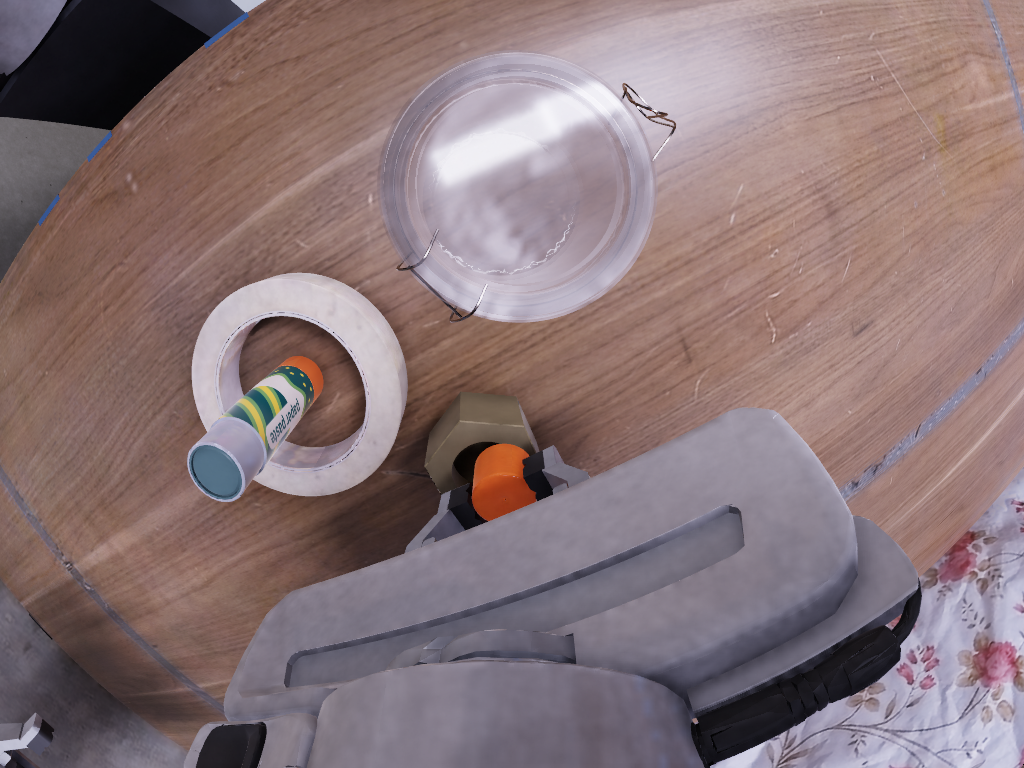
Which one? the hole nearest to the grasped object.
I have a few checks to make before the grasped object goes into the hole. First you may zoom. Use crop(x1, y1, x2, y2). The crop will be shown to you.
crop(390, 340, 600, 550)
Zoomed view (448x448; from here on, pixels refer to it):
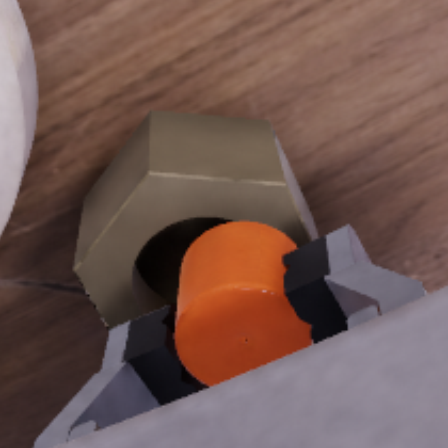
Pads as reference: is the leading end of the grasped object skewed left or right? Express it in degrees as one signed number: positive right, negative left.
0
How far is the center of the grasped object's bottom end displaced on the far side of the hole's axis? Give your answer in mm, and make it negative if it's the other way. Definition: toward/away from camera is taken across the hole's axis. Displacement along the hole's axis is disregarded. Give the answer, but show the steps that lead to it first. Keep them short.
Leading end at (243, 275), hole at (205, 281)
Gap along the axis ≈ 6.8 mm
Pushed straight in, it lands at (241, 259)
Its miss has a component of 18.0 px towards the camera
Scale that way ≈ 3.92 px/mm
Offset = 18.0 / 3.92 = 4.6 mm
=> -4.6
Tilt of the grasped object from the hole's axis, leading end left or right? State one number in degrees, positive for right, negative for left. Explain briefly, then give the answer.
Leading end at (243, 275)
20 mm back along its center line: (243, 330)
If it were straight, that would be at (251, 327)
The difference has a component of 8.0 px left
At about 5.17 px/mm, that's 8.0 / 5.17 = 1.5 mm
Its tail end leans asin(1.5 / 20) = 4° that way, so its leading end points right
=> +4
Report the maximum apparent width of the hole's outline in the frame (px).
147
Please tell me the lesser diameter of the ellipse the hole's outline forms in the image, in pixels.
125
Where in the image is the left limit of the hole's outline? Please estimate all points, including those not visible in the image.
(132, 289)
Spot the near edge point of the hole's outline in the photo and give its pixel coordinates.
(197, 217)
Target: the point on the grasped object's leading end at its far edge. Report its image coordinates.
(248, 326)
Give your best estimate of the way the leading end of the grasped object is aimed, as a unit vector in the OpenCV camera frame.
[-0.02, -0.37, 0.93]
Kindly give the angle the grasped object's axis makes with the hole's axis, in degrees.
5
